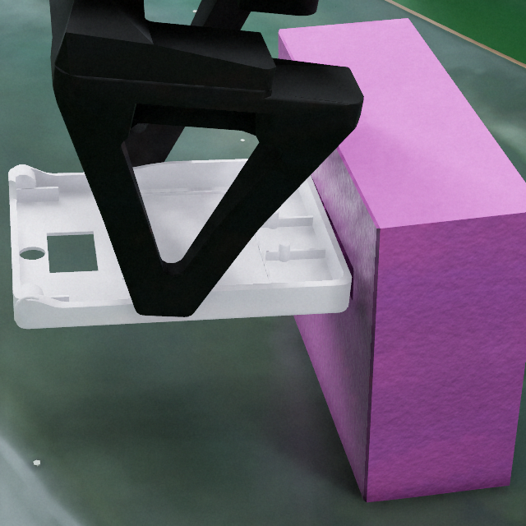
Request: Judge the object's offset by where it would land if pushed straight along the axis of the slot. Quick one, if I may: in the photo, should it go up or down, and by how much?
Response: Up, 3.0 mm

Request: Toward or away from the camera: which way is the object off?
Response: Toward the camera

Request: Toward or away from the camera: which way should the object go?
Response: Away from the camera

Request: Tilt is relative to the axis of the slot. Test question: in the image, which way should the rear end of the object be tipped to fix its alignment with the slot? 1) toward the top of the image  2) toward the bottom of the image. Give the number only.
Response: 2
